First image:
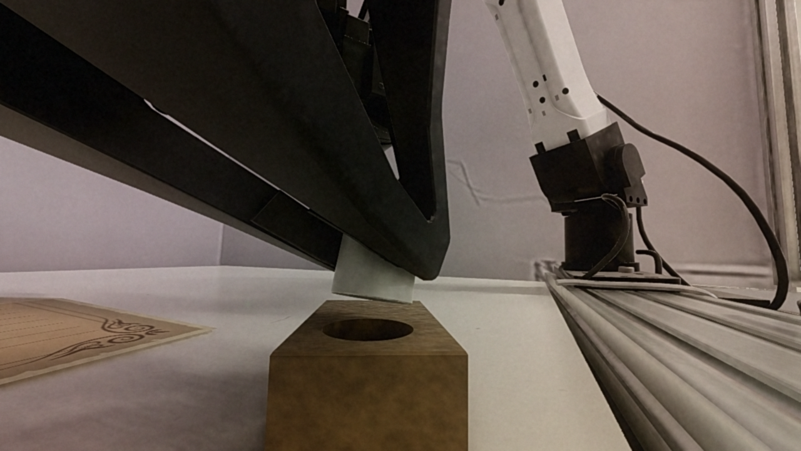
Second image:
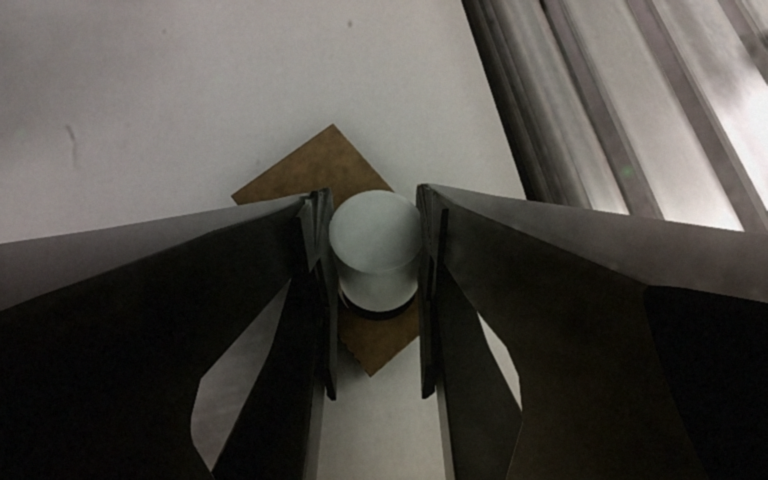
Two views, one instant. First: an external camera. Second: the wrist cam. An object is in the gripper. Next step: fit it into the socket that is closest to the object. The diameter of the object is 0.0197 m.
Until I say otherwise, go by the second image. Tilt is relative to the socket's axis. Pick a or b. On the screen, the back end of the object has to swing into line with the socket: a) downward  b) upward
a
